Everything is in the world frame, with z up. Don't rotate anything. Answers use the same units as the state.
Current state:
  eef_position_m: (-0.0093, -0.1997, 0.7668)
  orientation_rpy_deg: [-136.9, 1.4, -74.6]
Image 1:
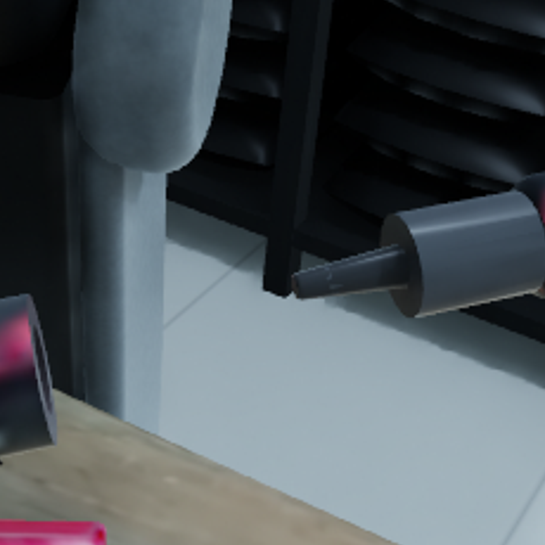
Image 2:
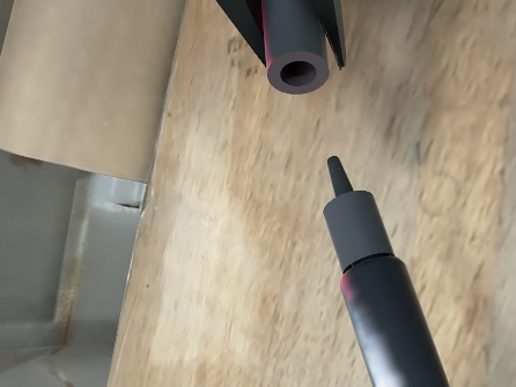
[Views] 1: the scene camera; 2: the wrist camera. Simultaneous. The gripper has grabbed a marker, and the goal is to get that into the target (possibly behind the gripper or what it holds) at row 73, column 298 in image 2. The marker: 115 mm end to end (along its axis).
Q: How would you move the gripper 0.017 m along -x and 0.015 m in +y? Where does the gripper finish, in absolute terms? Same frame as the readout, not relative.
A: (-0.0263, -0.1847, 0.7668)
